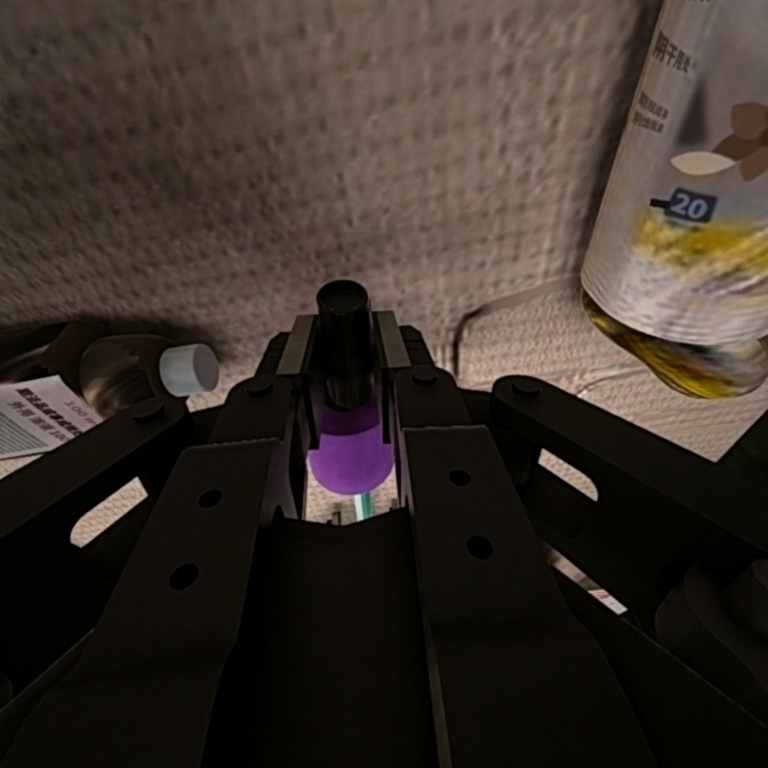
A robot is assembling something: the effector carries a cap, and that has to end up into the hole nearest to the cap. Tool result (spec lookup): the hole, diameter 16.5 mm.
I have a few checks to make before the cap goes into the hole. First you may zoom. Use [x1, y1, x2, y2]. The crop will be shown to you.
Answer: [270, 210, 480, 420]
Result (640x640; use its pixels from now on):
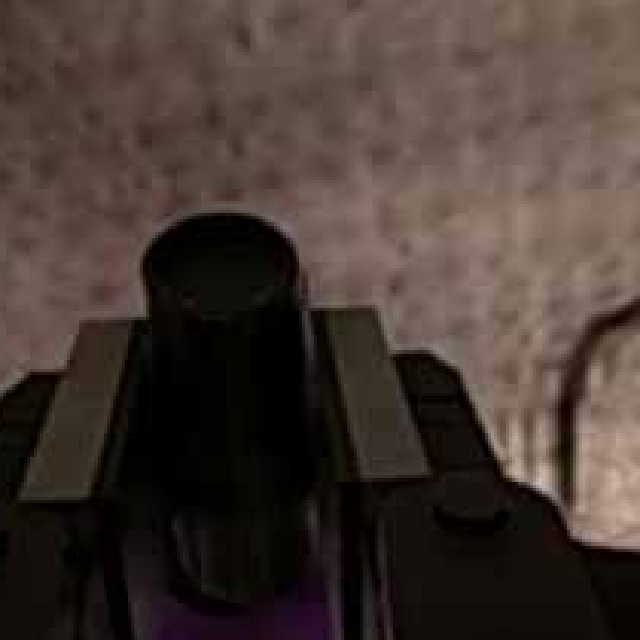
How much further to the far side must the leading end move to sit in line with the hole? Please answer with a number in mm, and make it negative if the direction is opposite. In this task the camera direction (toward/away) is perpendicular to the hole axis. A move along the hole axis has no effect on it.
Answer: -0.2
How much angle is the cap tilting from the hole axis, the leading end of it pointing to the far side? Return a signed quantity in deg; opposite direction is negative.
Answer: 9
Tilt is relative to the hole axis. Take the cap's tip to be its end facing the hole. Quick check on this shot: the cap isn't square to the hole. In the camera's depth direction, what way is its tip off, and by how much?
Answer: Away from the camera, 9°
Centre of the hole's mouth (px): (228, 561)
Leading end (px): (249, 549)
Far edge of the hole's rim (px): (223, 512)
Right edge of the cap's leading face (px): (316, 541)
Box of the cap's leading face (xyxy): [181, 495, 316, 607]
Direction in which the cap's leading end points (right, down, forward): [-0.02, 0.58, 0.82]
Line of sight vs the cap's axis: 34°
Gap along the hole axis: 1.5 mm
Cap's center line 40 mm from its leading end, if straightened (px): (218, 250)
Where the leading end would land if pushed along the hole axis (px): (249, 557)
